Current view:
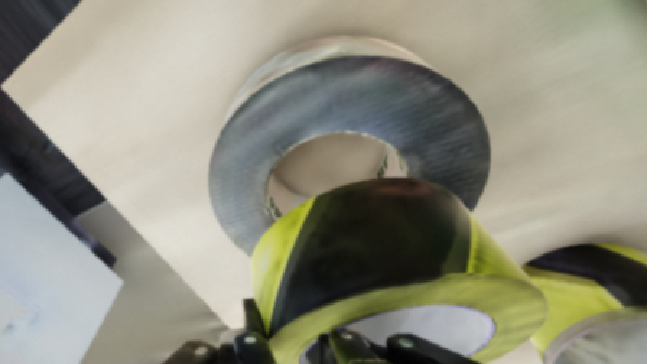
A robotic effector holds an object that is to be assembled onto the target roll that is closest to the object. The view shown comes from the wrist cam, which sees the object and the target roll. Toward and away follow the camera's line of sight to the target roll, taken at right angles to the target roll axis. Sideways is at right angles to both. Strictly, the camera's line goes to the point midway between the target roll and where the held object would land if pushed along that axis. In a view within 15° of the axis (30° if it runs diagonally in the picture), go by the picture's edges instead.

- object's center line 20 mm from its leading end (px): (367, 289)
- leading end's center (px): (352, 256)
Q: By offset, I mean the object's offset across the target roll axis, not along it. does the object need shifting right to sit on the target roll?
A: no
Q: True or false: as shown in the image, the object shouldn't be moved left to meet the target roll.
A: False
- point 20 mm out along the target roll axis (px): (336, 219)
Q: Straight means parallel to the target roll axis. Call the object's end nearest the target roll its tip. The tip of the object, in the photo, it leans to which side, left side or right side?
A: left
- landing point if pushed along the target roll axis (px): (348, 237)
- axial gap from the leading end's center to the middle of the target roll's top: 1.52 cm
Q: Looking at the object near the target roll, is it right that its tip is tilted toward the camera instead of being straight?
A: Yes
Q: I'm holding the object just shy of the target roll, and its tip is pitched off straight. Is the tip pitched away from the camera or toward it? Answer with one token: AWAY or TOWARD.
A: TOWARD
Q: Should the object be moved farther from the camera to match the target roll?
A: No
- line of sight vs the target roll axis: 36.3°
